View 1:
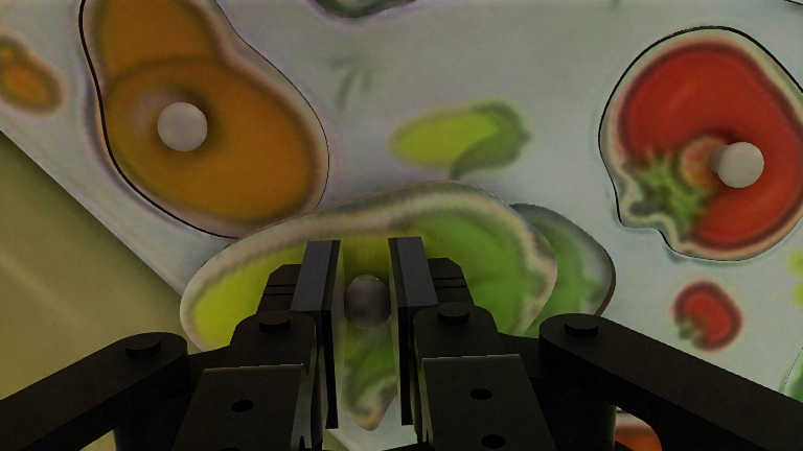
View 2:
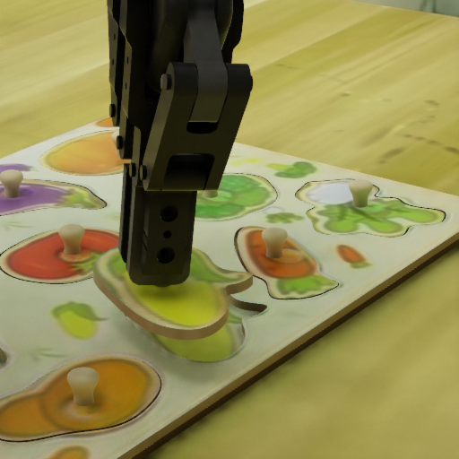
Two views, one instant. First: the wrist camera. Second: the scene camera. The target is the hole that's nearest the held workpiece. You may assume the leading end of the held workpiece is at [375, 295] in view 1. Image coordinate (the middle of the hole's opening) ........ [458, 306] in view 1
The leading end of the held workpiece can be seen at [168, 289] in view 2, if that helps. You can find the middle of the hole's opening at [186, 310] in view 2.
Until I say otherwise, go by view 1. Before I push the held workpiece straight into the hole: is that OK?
Not yet. Move the held workpiece 19 mm to the right and 15 mm away from the viewer. Then push it straight in.
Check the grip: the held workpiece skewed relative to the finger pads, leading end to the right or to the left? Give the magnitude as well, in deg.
1.8° left
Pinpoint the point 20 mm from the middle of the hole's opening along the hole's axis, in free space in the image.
[470, 336]
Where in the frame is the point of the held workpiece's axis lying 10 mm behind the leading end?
[377, 309]
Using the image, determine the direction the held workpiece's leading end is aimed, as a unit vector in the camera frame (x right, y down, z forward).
[-0.07, -0.22, 0.97]
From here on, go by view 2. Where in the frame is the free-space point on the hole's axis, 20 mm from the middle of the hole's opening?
[186, 263]
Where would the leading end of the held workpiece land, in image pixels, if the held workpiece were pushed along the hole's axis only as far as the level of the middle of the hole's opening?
[169, 337]
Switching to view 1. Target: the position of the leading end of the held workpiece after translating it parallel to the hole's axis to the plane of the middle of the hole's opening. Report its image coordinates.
[373, 268]
